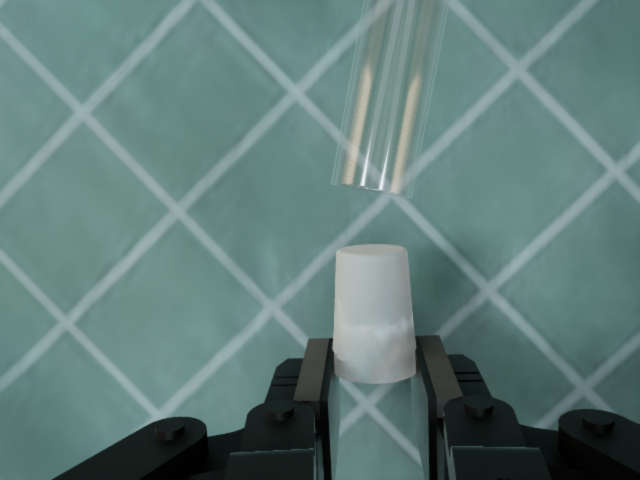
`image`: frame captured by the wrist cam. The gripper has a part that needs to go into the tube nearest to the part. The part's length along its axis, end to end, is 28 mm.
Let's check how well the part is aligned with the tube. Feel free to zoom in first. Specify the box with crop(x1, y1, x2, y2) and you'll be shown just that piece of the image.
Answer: crop(280, 170, 570, 460)
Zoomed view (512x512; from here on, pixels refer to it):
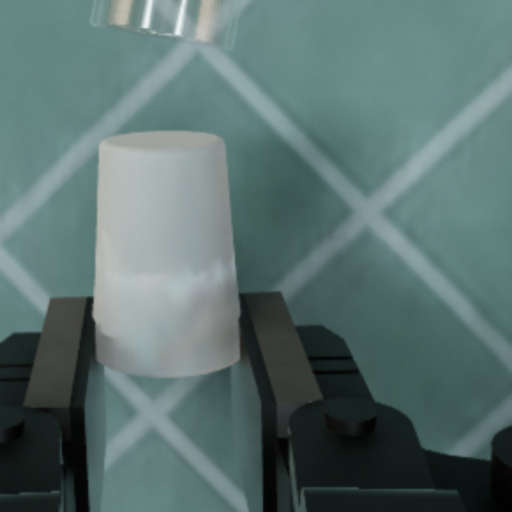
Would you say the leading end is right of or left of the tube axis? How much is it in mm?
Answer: right, 2.6 mm
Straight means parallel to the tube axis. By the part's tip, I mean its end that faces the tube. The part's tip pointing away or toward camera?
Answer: toward
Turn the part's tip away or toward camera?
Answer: away
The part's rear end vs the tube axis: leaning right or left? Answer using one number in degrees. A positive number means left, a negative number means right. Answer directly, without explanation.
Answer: -12
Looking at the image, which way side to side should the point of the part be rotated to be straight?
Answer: Right
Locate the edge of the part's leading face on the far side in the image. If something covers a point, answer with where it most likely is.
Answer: (161, 130)
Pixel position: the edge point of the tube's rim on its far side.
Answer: (161, 37)
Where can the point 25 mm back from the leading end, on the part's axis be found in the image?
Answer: (166, 329)
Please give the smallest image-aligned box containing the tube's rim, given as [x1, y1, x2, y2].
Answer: [95, 25, 226, 48]
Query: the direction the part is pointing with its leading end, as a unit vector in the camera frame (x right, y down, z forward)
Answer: [-0.04, -0.99, -0.13]
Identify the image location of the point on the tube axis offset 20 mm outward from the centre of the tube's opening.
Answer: (134, 179)
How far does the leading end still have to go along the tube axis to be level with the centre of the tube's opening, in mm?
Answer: 12.7 mm
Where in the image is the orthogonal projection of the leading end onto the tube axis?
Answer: (144, 127)
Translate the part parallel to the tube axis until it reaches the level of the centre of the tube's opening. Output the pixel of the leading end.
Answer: (180, 40)
